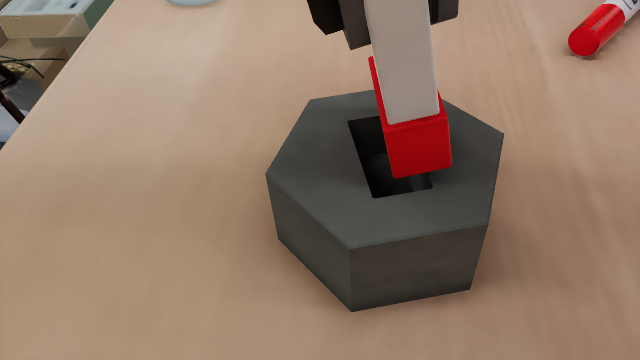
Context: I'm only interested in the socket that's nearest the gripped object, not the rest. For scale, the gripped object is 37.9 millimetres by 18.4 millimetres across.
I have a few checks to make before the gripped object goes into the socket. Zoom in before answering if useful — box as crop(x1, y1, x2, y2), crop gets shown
crop(290, 0, 570, 280)
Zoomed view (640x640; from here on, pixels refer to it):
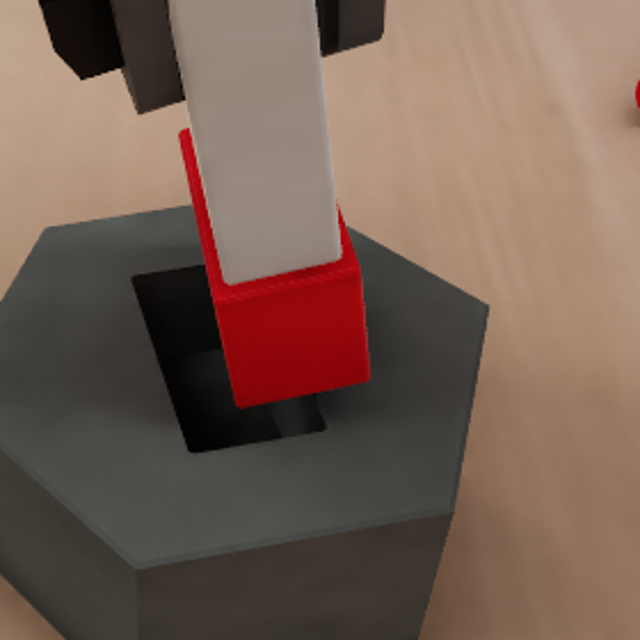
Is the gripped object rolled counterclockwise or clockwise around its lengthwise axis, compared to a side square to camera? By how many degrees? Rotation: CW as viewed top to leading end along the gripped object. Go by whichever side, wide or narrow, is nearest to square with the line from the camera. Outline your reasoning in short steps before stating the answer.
Across its leading end, its midline runs from (217, 318) to (341, 290)
Square to the camera, that would run from (217, 315) to (342, 293)
So it's rolled about 4° counterclockwise
Final answer: 4° counterclockwise
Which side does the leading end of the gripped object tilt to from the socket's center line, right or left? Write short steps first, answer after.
Leading end at (279, 304)
30 mm back along its center line: (251, 136)
If it were straight, that would be at (295, 126)
The difference has a component of 42.9 px left
At about 7.92 px/mm, that's 42.9 / 7.92 = 5.4 mm
Its top leans asin(5.4 / 30) = 10° that way, so its leading end points right
Final answer: right
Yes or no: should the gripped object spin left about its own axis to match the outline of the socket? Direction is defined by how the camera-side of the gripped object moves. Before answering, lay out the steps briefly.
Across its leading end, its midline runs from (217, 318) to (341, 290)
Matched to the socket, that would run from (219, 323) to (339, 285)
So it's rolled about 7° left
Final answer: no
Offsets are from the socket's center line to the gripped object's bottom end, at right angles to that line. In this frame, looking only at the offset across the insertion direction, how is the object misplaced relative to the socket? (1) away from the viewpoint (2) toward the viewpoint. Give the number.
1
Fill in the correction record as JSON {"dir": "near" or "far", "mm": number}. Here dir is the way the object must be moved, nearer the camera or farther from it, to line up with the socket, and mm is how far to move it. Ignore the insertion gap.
{"dir": "near", "mm": 3.8}
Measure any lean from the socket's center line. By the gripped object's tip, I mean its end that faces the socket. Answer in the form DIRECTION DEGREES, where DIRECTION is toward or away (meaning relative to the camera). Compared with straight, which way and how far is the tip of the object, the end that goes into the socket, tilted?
away 3
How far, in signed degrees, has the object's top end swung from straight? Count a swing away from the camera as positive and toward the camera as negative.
-3°
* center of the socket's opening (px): (221, 347)
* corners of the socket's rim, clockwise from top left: (129, 276), (248, 256), (328, 430), (189, 454)
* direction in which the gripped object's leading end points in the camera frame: [0.25, 0.65, 0.72]
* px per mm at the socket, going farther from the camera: 4.6
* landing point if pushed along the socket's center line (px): (276, 333)
